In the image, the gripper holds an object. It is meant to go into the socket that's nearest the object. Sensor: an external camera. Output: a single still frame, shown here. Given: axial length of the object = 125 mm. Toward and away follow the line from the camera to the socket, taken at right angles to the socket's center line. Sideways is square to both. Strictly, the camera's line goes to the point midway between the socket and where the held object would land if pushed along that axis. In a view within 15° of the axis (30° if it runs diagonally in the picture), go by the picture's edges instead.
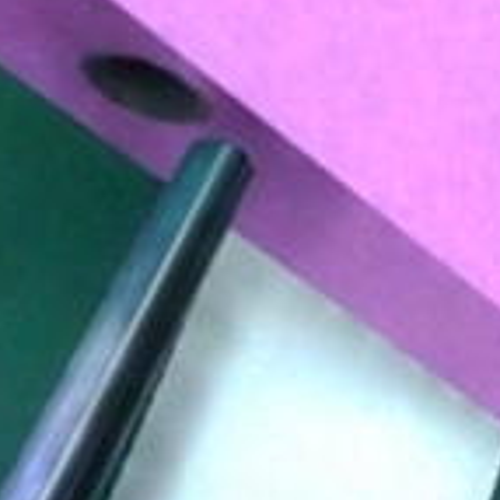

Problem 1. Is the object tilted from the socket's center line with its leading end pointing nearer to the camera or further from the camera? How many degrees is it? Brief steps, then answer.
If it were straight, the object would be seen about 67° from end-on
It's seen about 55° from end-on
Its rear end leans 67 - 55 = 12° nearer to the camera, so its leading end points further from the camera
Answer: 12° further
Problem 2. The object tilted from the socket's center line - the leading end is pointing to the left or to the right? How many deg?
4° right
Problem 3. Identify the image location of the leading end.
(226, 152)
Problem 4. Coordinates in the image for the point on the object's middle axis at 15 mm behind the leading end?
(147, 304)
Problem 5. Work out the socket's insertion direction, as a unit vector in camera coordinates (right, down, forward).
[0.25, -0.86, 0.44]
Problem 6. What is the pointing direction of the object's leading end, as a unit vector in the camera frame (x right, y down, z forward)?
[0.22, -0.74, 0.63]
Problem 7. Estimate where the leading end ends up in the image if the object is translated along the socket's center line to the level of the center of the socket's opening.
(241, 118)
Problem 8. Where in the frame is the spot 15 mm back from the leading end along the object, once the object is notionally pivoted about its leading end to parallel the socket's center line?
(153, 326)
